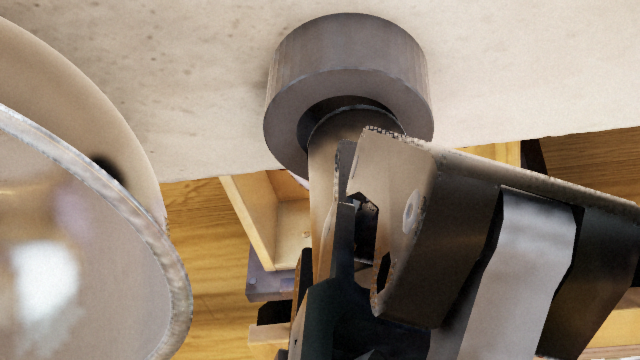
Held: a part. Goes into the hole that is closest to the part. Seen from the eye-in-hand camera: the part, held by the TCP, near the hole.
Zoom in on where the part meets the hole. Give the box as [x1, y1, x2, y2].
[220, 30, 470, 280]
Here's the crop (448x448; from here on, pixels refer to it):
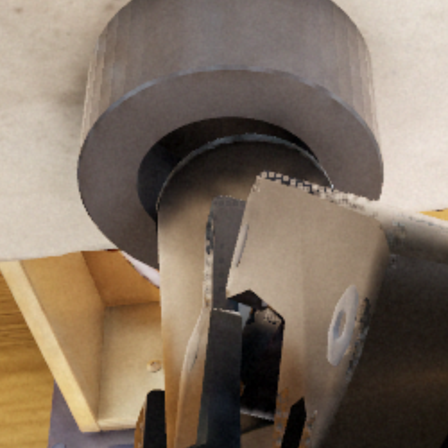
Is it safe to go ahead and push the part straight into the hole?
No. Tilt the part's tail end 5 degrees to the left and 18 degrees away from the viewer, pivoting on its leading end. Move the part 3 mm to the left. Then push it straight in.
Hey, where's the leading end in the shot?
(245,215)
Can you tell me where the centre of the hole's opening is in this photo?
(229,186)
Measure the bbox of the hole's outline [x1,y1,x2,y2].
[136, 116, 323, 247]
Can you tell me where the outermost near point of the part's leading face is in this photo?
(243,132)
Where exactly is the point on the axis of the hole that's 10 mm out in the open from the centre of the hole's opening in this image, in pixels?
(229,225)
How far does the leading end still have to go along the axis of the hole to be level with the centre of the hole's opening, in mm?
7 mm
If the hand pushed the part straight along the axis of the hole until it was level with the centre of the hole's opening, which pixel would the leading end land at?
(245,187)
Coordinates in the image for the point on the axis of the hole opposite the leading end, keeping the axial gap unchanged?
(229,213)
